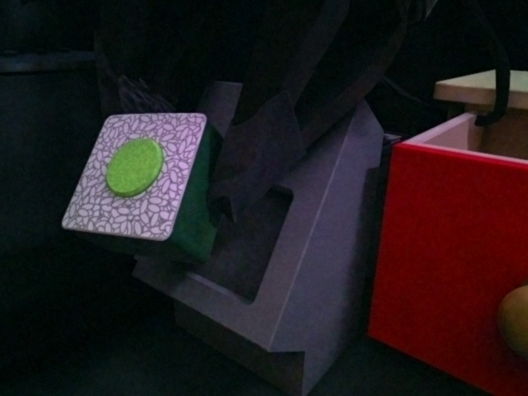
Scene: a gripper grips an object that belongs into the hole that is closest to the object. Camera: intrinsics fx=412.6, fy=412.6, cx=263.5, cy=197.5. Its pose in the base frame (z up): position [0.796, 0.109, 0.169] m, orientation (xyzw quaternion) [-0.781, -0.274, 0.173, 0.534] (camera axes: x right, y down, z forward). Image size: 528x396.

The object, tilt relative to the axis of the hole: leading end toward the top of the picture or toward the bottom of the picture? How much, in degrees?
down, 10°
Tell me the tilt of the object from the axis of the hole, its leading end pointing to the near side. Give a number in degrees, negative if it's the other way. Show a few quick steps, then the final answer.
If it were straight, the object would be seen about 46° from end-on
It's seen about 41° from end-on
Its rear end leans 46 - 41 = 5° to the near side, so its leading end points to the far side
Final answer: -5
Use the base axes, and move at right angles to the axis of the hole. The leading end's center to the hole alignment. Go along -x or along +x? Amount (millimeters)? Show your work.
Move toward the bottom of the picture ≈ 1.7 mm, along [-0.03, -0.57, -0.82]
Move to the far side ≈ -5.4 mm, along [-1.00, 0.02, 0.02]
x: 1.7 × -0.03 + -5.4 × -1.0 = 5.3 mm
Final answer: +x, 5.3 mm
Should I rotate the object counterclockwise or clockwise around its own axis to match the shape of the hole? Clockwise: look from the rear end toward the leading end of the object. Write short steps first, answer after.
Across its leading end, its midline runs from [155, 258] to [190, 150]
Matched to the hole, that would run from [144, 255] to [201, 151]
So it's rolled about 14° counterclockwise
Final answer: clockwise
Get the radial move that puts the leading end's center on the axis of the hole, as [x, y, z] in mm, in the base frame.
[5.3, -1.0, -1.5]
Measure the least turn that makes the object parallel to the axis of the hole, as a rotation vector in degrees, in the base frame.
[9, -3, -5]
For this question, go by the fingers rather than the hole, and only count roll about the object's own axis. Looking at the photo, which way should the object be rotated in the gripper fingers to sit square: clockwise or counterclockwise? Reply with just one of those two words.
clockwise
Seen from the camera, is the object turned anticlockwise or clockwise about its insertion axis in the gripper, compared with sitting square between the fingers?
Anticlockwise
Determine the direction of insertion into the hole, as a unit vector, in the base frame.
[0.00, 0.82, -0.57]
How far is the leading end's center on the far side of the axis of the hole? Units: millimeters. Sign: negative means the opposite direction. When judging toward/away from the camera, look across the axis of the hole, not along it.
+5.4
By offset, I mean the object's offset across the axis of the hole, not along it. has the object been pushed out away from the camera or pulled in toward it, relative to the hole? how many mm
pushed out away from the camera, 5.4 mm
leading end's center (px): [173, 201]
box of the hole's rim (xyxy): [167, 165, 296, 307]
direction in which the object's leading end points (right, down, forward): [0.35, 0.42, 0.84]
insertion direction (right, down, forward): [0.49, 0.29, 0.82]
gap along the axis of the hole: 25.0 mm
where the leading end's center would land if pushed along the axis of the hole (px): [219, 221]
